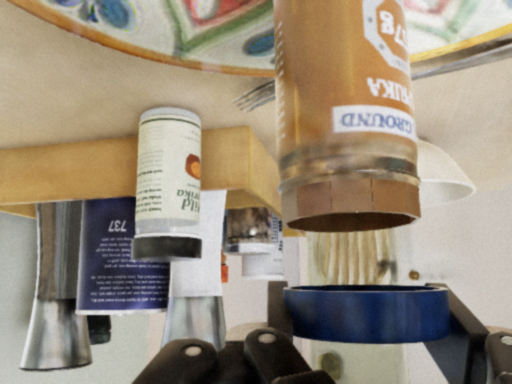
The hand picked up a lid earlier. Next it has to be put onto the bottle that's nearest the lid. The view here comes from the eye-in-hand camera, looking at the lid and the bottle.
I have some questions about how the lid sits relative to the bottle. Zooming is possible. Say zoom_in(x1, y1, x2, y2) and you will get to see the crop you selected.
zoom_in(200, 94, 490, 384)
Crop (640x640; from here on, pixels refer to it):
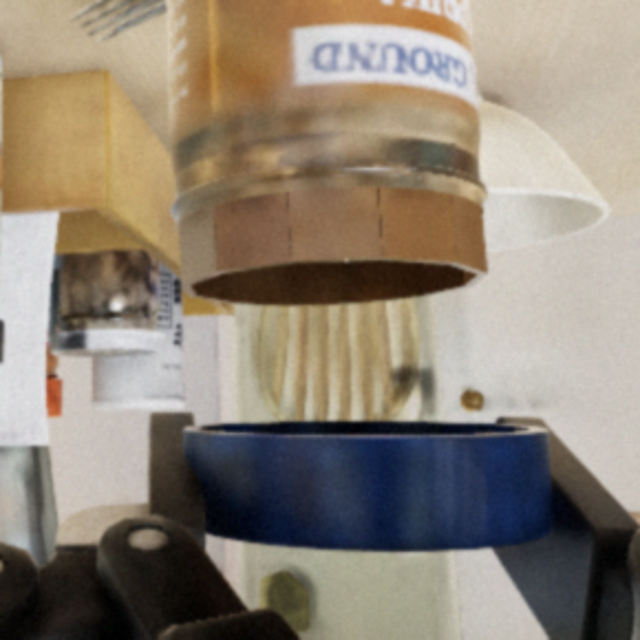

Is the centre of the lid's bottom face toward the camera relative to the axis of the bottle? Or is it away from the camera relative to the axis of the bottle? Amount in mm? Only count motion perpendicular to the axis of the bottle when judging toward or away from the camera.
Unclear from this view: somewhere between 8.0 mm toward and 2.0 mm away. A closer look or another angle would help.

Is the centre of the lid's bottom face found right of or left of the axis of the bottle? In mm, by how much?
3.0 mm right

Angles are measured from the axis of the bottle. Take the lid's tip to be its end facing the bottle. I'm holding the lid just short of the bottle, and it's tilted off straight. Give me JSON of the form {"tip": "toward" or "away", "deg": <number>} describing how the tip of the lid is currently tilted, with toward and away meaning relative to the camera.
{"tip": "toward", "deg": 3}

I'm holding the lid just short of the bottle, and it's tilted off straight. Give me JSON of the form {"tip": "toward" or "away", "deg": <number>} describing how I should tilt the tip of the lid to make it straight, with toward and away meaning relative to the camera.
{"tip": "away", "deg": 3}
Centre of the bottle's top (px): (329, 287)
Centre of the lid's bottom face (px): (358, 427)
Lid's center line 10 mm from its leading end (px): (361, 499)
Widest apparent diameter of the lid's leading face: 365 px
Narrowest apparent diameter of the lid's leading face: 17 px
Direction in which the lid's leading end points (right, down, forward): [-0.01, -0.99, 0.16]
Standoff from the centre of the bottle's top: 20.5 mm
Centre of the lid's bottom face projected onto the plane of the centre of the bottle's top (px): (350, 286)
